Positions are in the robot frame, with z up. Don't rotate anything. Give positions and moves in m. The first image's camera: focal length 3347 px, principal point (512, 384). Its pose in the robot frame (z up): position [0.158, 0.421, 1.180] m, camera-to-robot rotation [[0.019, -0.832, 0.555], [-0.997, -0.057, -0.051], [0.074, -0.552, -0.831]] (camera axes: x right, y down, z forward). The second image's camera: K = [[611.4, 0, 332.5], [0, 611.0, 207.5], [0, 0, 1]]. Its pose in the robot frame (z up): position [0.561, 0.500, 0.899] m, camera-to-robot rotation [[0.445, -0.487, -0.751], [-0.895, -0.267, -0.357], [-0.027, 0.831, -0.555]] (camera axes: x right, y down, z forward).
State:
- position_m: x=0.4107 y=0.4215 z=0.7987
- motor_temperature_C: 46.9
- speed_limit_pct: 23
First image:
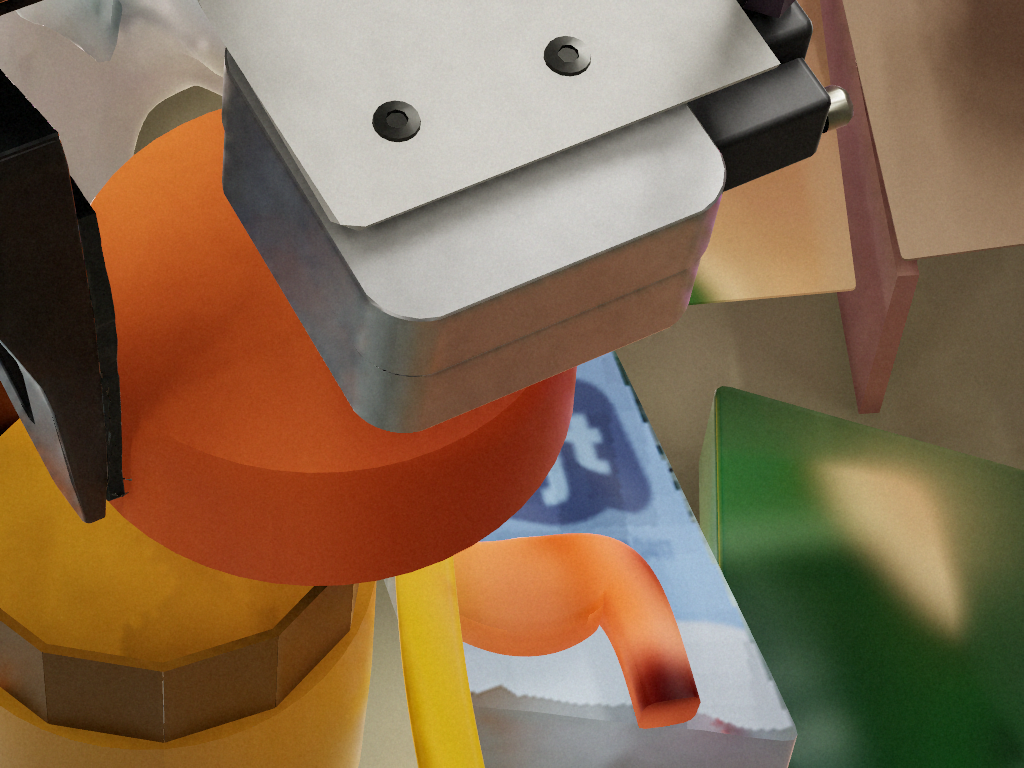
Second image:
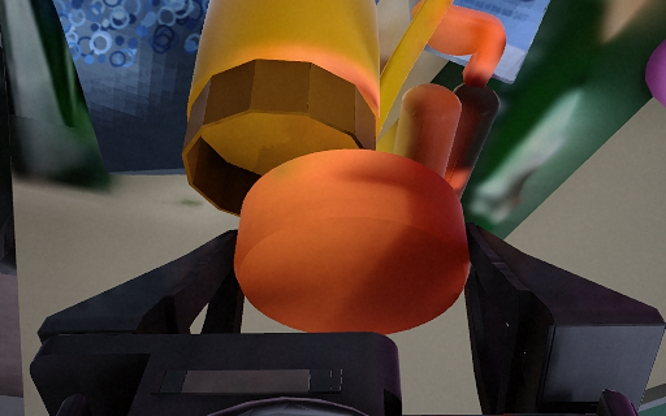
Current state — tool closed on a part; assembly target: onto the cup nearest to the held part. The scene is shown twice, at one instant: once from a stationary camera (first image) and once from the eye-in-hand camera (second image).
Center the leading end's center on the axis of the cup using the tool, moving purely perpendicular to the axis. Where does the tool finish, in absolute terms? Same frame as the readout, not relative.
x=0.4040 y=0.4448 z=0.7987
